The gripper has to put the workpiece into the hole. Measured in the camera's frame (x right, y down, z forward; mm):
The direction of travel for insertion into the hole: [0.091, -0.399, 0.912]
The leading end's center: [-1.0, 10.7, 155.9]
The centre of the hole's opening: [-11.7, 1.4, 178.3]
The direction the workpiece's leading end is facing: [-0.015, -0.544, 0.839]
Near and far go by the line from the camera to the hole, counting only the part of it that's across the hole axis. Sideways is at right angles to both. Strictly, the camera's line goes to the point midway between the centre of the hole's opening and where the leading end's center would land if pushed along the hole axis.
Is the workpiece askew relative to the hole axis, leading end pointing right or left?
Left
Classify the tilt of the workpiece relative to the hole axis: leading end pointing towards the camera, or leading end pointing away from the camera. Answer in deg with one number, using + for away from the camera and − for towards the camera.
-7
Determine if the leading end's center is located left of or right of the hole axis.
Right
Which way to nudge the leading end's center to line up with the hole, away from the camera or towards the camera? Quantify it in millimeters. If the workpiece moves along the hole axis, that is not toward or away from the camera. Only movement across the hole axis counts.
Away, 3.9 mm
